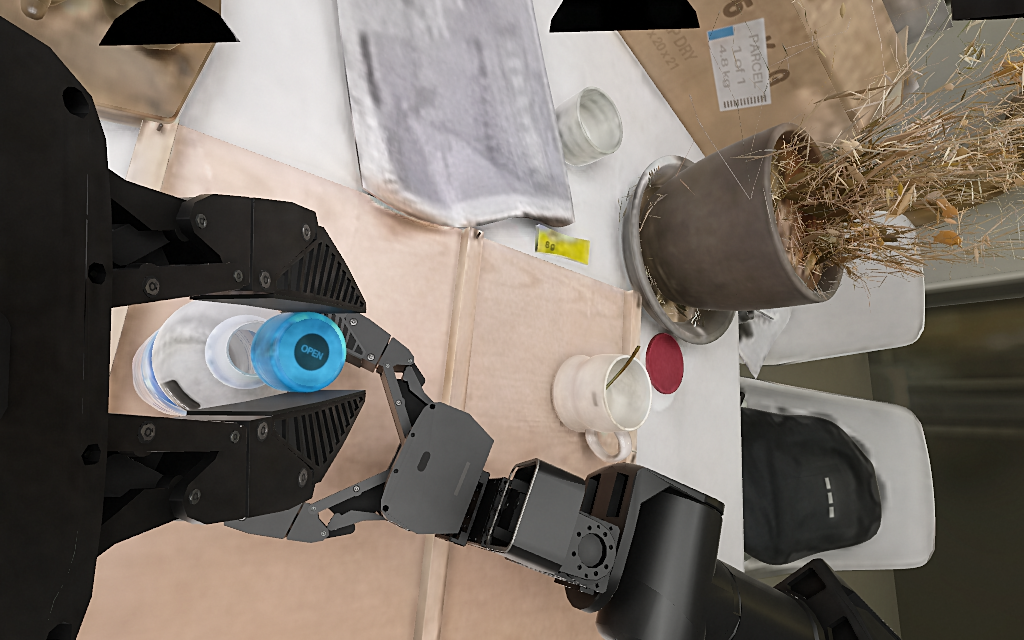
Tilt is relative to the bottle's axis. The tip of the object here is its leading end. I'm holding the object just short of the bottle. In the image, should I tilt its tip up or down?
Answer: Down
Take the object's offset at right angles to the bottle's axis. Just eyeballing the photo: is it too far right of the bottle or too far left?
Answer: It's too far right.
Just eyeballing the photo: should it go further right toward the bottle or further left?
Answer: It should go further left.
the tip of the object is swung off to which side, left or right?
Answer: left
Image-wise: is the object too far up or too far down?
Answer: Too far down
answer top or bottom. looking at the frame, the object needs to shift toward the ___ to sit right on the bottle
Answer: top
